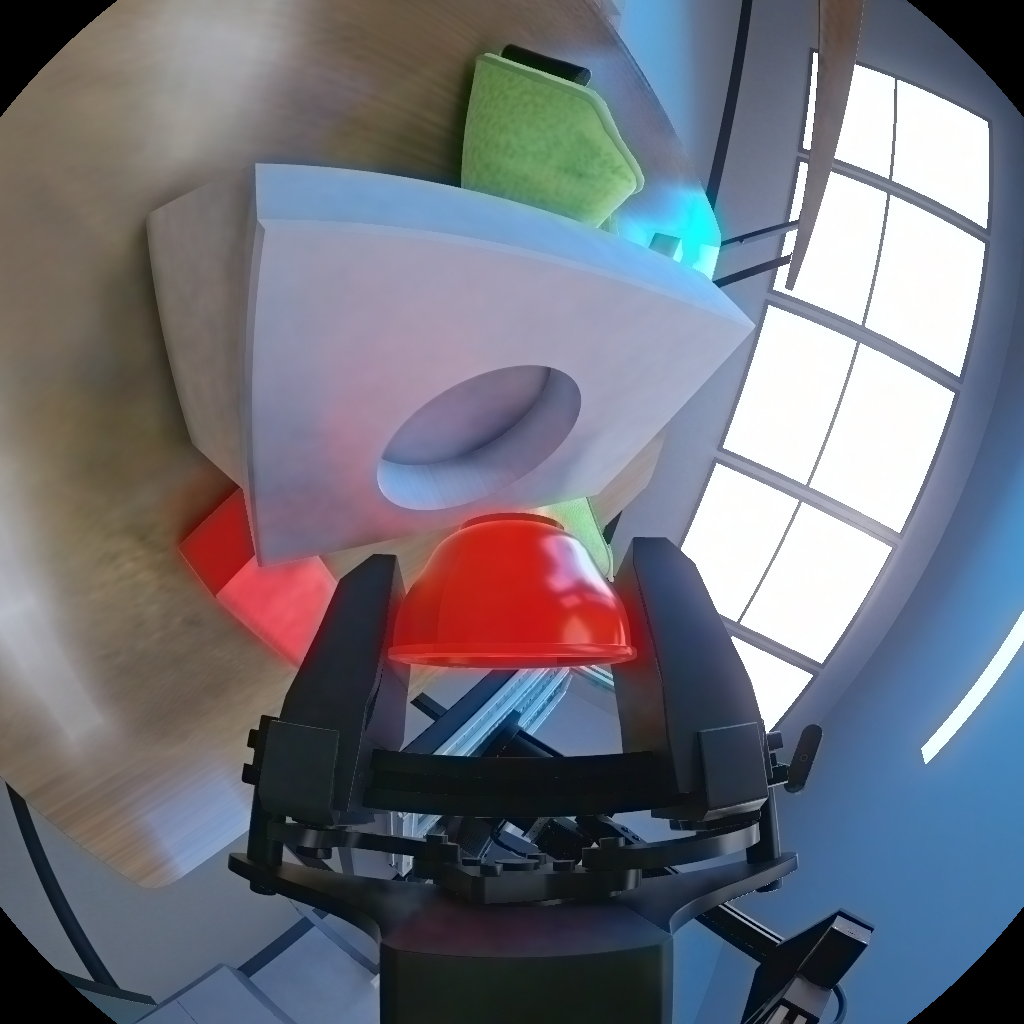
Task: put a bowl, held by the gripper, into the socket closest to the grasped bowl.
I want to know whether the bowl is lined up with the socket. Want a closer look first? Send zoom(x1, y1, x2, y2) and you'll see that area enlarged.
zoom(250, 260, 740, 750)
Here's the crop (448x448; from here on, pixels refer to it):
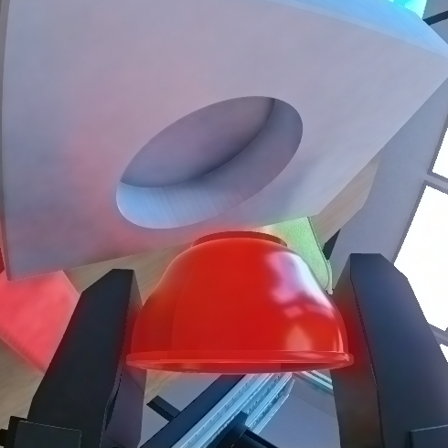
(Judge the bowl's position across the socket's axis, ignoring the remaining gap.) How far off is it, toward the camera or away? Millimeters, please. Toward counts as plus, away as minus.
-19.4 mm
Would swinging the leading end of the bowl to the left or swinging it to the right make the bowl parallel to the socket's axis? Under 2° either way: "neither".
left
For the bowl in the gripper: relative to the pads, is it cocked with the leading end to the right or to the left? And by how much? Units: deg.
1° left
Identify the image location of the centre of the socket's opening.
[214, 171]
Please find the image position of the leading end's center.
[239, 249]
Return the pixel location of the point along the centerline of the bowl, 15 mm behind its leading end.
[239, 314]
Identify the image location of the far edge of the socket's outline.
[231, 208]
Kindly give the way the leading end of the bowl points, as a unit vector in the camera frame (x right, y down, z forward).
[0.00, -0.92, 0.38]
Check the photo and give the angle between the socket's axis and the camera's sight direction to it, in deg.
60
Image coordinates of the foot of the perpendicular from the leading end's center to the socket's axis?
[236, 213]
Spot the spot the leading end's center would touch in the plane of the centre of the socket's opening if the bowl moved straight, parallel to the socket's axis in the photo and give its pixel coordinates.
[221, 214]
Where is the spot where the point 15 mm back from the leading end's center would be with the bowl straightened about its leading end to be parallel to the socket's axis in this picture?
[269, 307]
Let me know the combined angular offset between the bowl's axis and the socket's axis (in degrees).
26
